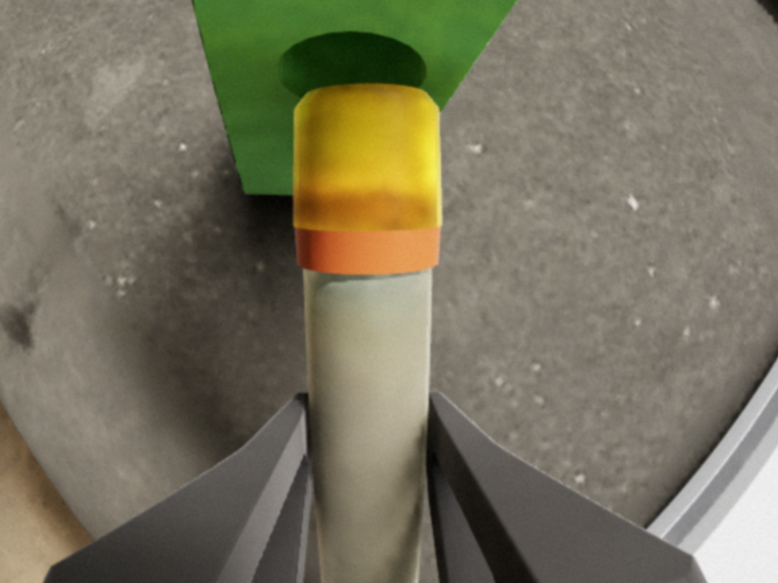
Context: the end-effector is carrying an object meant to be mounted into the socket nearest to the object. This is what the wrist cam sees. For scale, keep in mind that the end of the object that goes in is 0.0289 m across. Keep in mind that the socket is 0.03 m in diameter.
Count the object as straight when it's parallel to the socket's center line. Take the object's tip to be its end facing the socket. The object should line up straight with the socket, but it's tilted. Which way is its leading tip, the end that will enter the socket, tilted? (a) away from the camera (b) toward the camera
b
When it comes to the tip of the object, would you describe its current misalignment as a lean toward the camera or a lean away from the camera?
Toward
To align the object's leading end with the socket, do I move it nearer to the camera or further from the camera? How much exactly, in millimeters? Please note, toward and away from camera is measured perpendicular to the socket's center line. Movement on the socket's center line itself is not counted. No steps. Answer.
further, 0.5 mm
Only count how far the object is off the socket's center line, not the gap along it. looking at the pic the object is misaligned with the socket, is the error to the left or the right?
to the right
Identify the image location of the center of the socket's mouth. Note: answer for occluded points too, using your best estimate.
[351, 74]
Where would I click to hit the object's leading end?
[366, 95]
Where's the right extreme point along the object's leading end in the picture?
[432, 95]
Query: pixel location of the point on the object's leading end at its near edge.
[368, 81]
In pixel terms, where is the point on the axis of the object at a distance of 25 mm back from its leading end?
[367, 221]
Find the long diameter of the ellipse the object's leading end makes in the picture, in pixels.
133 px
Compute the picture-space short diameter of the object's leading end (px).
23 px
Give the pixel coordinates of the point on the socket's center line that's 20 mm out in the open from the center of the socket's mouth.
[350, 166]
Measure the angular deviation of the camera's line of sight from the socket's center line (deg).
59°
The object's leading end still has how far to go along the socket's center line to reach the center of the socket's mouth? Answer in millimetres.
5.1 mm
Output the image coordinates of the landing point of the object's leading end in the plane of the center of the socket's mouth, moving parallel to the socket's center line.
[366, 72]
